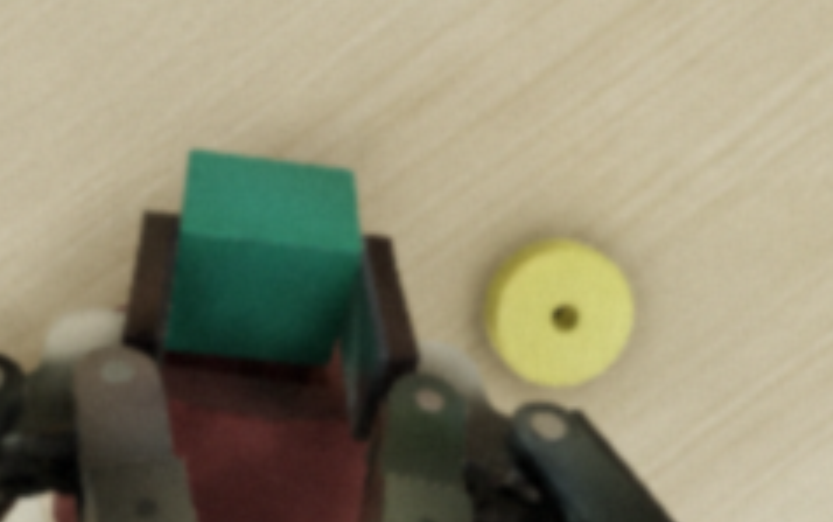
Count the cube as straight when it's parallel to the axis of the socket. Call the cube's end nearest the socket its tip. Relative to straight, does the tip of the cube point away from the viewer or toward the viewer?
away

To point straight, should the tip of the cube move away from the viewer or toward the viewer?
toward
